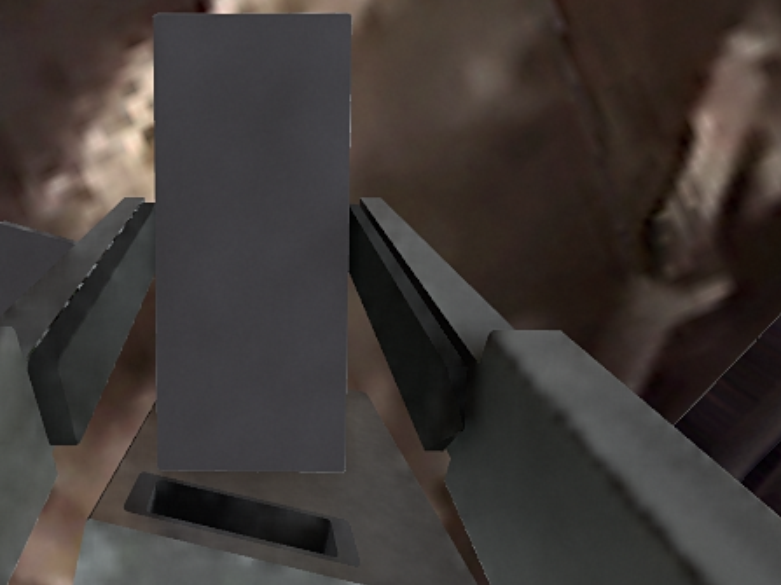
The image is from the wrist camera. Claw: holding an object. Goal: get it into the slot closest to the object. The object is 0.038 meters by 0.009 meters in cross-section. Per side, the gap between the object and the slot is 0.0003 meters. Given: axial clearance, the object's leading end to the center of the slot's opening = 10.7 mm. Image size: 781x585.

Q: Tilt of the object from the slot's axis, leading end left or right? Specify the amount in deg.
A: right, 12 deg
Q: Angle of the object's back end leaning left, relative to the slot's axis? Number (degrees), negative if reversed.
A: 12
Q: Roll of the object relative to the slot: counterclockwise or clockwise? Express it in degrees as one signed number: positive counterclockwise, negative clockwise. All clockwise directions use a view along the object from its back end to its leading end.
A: 1
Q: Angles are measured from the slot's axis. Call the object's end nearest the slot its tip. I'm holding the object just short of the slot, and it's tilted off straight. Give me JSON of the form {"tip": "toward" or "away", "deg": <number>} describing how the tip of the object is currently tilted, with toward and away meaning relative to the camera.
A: {"tip": "away", "deg": 3}
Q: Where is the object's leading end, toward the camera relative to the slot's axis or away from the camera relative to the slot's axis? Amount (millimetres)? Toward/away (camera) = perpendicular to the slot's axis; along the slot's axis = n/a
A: away, 2 mm
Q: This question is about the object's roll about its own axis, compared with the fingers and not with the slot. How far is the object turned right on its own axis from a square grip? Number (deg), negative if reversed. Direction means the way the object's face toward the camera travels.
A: 0
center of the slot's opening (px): (242, 515)
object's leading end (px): (251, 459)
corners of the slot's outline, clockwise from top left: (157, 478), (330, 519), (339, 558), (144, 511)
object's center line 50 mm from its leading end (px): (251, 222)
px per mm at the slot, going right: 4.9
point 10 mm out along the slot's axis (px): (252, 469)
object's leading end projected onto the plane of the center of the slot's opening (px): (240, 508)
